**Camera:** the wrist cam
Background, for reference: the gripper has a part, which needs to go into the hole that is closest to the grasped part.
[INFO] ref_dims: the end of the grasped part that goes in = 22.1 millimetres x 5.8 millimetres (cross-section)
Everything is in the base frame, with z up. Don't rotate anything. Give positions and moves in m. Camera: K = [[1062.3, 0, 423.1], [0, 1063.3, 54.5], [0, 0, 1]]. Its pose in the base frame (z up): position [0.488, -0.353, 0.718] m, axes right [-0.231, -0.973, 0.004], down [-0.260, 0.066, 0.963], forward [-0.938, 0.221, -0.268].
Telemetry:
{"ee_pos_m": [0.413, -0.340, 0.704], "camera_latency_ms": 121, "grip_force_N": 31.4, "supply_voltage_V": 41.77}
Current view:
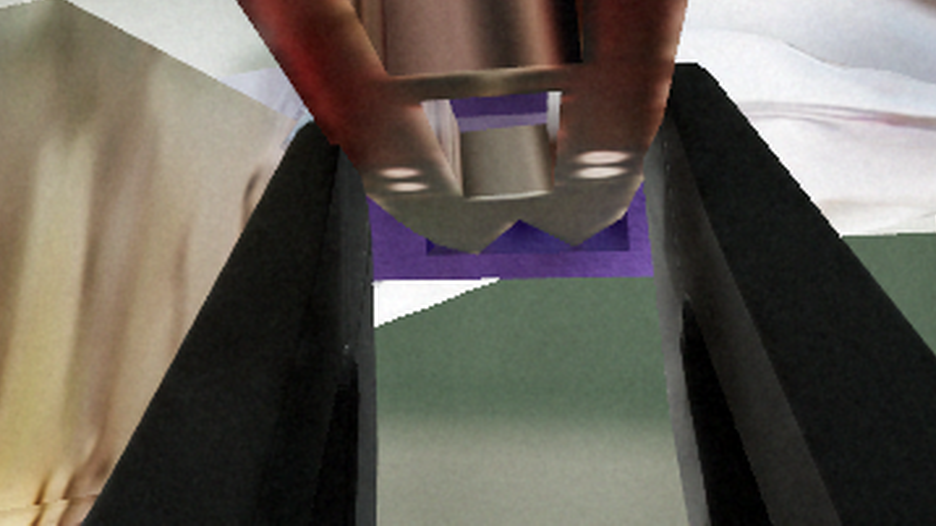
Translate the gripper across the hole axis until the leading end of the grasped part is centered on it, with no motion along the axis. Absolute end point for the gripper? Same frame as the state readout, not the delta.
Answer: [0.413, -0.340, 0.704]
